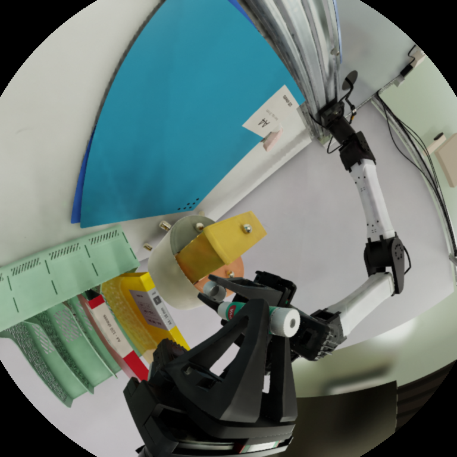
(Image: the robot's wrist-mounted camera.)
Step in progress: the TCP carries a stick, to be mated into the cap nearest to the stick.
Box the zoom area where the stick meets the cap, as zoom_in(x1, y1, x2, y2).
zoom_in(150, 250, 250, 350)
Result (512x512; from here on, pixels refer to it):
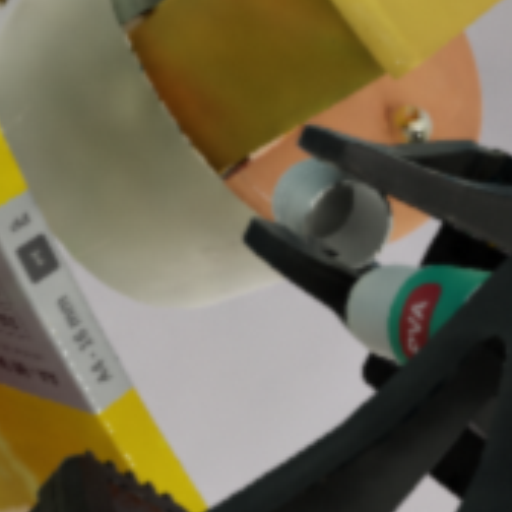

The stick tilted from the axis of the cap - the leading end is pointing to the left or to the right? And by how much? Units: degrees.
11 degrees left

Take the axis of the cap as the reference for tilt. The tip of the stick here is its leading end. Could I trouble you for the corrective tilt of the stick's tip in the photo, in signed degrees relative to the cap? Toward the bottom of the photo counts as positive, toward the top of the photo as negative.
-10°

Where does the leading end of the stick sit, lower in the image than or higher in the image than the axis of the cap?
lower
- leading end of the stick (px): (380, 307)
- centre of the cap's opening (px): (348, 226)
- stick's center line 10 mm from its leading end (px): (413, 315)
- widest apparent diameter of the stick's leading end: 84 px
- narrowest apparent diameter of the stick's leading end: 70 px
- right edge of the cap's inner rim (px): (389, 220)
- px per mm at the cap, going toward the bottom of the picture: 4.7
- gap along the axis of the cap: 18.5 mm
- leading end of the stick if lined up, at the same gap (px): (387, 254)
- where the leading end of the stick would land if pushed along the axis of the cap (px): (342, 275)
